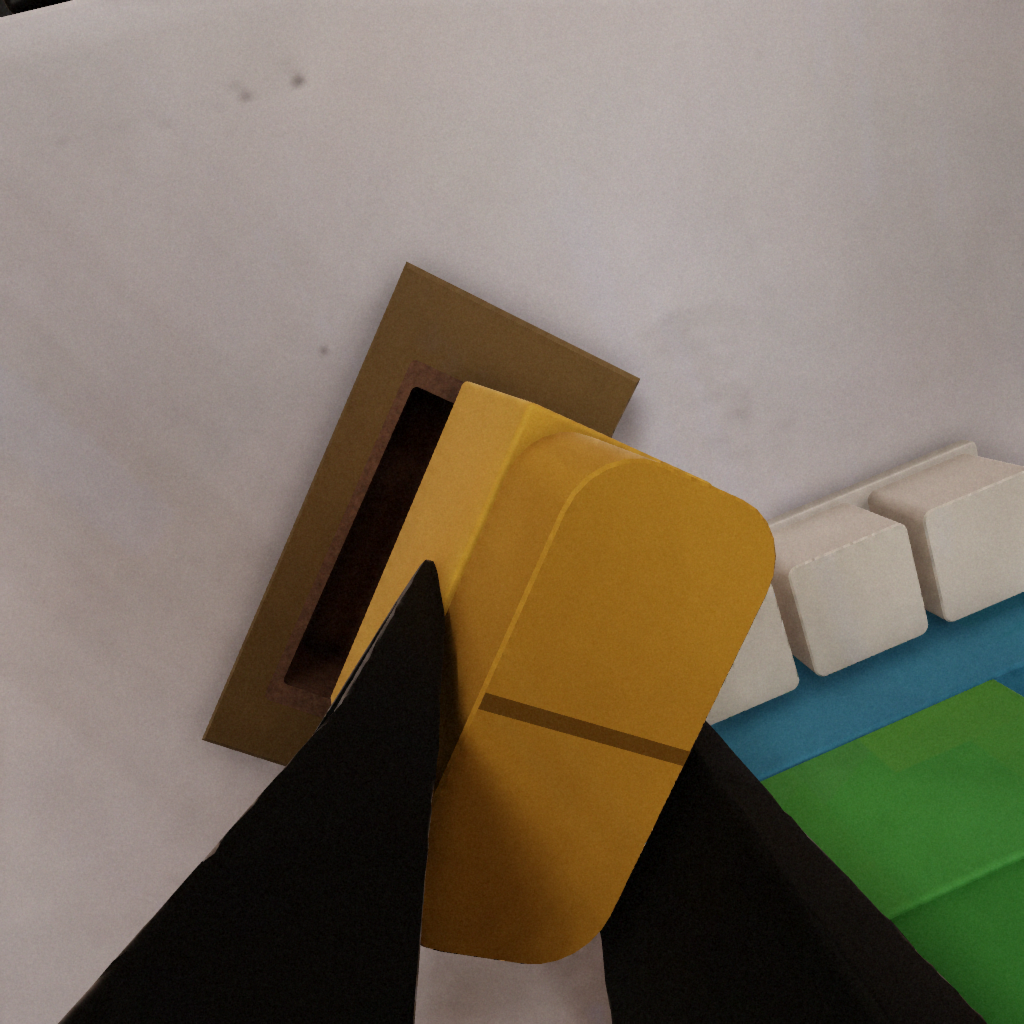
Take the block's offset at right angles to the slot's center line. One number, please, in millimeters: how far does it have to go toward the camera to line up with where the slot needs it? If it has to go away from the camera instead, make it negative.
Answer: -1 mm
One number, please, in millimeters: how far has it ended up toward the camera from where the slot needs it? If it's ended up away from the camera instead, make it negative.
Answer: +1 mm
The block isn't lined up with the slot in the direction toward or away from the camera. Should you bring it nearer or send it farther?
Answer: Farther
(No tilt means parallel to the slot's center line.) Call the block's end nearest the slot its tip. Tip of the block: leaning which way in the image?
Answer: Left
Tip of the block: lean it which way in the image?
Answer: Right
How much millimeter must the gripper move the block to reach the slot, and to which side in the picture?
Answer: 9 mm to the left
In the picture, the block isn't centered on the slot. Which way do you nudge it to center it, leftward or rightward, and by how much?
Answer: Leftward, 9 mm
